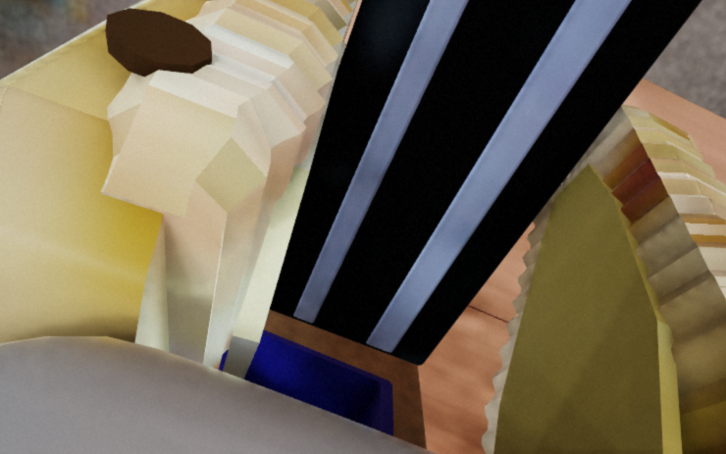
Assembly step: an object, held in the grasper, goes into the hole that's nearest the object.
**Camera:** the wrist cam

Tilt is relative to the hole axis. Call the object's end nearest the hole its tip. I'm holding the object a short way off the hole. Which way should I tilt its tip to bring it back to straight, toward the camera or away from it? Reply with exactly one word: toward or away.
toward
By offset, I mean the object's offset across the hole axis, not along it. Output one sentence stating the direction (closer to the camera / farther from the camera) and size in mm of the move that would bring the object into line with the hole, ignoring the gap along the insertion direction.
Move it 1.9 mm closer to the camera.
